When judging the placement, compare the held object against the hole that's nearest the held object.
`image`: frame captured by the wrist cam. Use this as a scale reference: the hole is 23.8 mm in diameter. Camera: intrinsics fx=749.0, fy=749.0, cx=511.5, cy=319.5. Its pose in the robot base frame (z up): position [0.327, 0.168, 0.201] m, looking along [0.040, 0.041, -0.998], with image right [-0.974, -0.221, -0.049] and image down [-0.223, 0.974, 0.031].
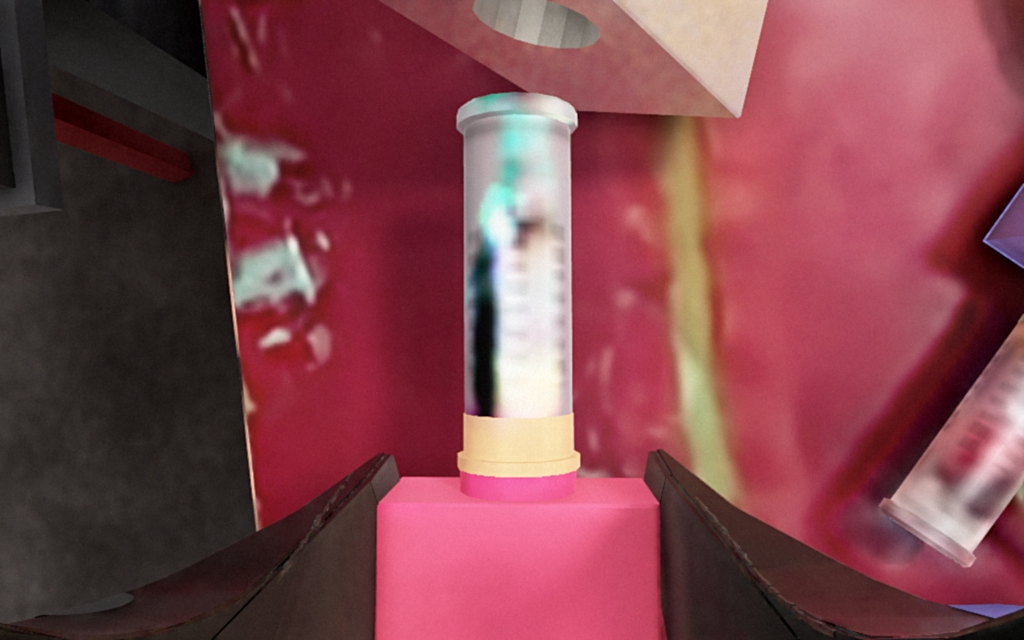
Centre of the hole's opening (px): (536, 23)
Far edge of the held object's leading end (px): (513, 127)
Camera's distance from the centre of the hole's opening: 14.9 cm
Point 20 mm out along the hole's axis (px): (512, 129)
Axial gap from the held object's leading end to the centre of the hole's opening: 15.1 mm
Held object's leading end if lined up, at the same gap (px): (518, 103)
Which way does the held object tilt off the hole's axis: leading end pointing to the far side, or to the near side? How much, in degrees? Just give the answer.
5 degrees to the far side
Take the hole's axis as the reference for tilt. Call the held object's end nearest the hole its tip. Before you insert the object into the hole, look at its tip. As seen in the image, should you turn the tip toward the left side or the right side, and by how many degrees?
The right side, 13 degrees
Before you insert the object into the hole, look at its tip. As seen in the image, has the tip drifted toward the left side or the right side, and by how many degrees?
The left side, 13 degrees
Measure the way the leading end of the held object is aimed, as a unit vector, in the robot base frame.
[0.23, -0.97, -0.06]
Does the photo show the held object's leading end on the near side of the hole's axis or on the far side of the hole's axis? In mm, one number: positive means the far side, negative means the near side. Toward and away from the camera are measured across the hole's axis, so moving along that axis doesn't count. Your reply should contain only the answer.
5.7
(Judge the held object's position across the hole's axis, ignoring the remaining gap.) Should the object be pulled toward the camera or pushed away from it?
pulled
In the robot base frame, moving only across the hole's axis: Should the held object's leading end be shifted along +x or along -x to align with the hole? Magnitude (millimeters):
0.5 mm -x
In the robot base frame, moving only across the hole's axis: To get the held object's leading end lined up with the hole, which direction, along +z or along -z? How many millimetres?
5.7 mm +z
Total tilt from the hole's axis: 14 degrees
